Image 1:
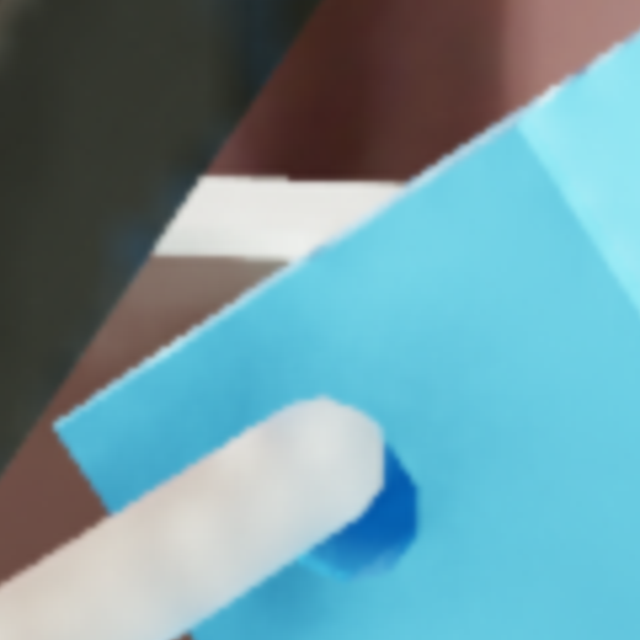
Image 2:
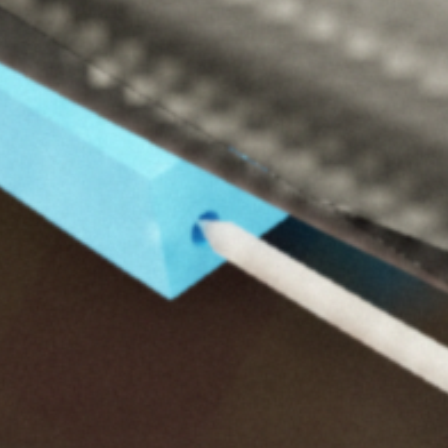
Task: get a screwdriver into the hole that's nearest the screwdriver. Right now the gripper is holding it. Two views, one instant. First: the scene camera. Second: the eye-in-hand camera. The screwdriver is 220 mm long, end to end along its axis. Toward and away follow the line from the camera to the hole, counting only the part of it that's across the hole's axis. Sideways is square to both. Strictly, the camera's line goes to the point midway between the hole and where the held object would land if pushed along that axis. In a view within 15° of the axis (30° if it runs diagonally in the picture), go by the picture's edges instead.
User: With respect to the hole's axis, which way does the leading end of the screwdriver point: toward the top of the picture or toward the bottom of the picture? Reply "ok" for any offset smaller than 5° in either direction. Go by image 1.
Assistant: ok

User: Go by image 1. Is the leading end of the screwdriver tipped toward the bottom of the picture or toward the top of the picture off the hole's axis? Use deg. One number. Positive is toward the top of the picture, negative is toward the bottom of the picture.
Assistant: -1

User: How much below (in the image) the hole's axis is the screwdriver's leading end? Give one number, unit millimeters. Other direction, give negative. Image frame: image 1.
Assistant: -3.3

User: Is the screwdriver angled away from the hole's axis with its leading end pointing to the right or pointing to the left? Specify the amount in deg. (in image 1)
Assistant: 1° right
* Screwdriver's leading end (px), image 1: (380, 424)
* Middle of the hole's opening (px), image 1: (345, 505)
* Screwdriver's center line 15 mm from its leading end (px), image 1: (236, 517)
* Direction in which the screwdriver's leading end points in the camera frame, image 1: [0.36, -0.23, 0.90]
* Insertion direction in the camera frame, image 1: [0.35, -0.25, 0.90]
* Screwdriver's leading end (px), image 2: (194, 219)
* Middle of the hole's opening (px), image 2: (205, 228)
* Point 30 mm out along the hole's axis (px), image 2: (358, 317)
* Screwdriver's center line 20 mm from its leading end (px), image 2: (291, 278)
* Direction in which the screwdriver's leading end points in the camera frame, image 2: [-0.76, -0.30, 0.57]
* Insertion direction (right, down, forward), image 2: [-0.77, -0.30, 0.56]
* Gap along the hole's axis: 0.1 mm
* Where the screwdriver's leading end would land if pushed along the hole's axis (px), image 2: (193, 219)
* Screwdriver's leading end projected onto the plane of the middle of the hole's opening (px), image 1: (381, 423)
